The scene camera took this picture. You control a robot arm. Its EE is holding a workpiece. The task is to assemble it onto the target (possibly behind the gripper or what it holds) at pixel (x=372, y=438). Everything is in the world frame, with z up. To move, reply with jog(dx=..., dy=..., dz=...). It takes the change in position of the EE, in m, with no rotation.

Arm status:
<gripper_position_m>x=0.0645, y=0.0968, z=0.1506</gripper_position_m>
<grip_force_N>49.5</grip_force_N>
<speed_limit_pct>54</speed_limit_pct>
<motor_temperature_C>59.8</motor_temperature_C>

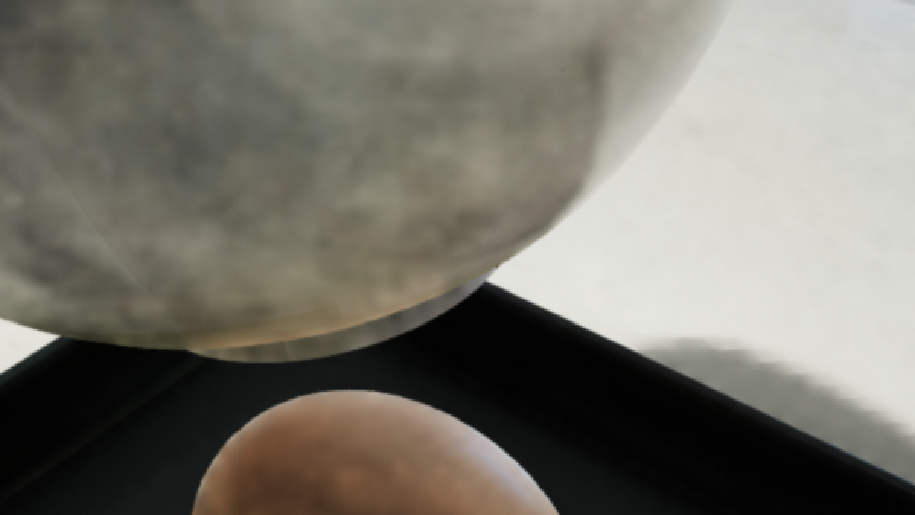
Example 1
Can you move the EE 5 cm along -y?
jog(dx=0.0000, dy=-0.0500, dz=0.0000)
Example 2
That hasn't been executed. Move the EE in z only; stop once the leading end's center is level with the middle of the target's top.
jog(dx=0.0000, dy=0.0000, dz=-0.0298)
